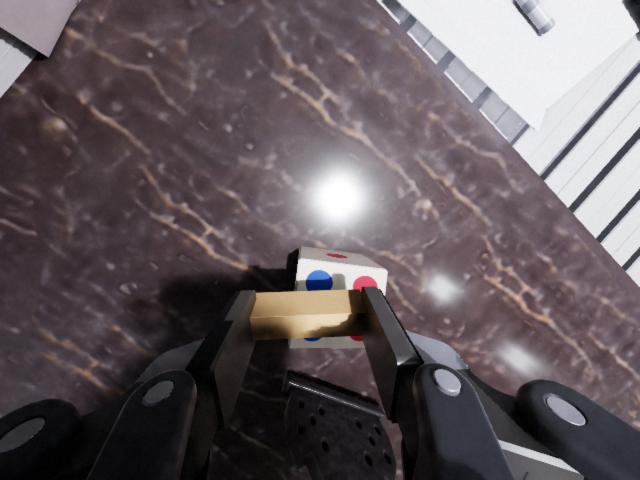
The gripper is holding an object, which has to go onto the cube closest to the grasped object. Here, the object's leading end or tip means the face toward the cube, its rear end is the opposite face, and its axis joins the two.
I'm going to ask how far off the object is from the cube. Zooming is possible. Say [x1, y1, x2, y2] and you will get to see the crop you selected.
[170, 120, 470, 420]
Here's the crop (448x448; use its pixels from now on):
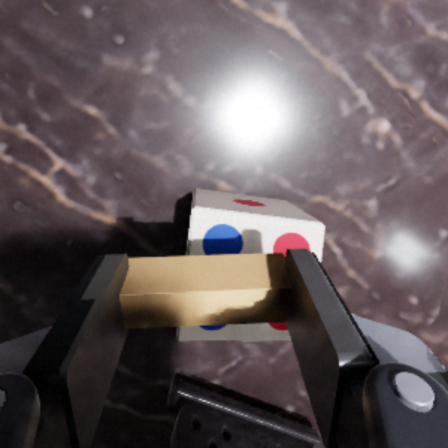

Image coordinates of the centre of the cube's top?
(251, 279)

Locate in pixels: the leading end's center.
(206, 271)

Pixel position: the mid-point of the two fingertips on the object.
(207, 276)

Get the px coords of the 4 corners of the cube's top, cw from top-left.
(186, 208), (327, 216), (312, 345), (177, 342)

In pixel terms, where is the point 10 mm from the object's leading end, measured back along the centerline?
(207, 296)

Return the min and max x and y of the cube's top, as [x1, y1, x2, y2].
[177, 208, 327, 345]

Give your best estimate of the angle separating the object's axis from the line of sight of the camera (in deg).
41°

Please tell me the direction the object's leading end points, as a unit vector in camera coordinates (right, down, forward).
[-0.08, -0.41, 0.91]

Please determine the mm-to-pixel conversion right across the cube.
2.5

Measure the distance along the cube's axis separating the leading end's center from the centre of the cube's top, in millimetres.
26 mm

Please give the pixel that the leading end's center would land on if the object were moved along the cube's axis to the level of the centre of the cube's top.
(204, 245)

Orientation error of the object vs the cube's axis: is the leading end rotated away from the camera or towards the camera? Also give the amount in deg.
Towards, 18°

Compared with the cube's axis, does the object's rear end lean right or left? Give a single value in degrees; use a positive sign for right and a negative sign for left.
-4

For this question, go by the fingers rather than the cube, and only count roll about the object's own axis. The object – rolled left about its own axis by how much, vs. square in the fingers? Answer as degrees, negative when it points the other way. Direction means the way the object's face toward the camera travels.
-1

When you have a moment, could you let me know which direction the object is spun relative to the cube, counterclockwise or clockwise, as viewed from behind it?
Counterclockwise

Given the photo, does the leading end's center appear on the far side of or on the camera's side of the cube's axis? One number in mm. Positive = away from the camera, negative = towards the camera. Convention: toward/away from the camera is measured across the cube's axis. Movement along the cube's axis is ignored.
-19

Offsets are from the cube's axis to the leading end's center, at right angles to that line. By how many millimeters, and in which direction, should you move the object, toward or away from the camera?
19 mm away from the camera
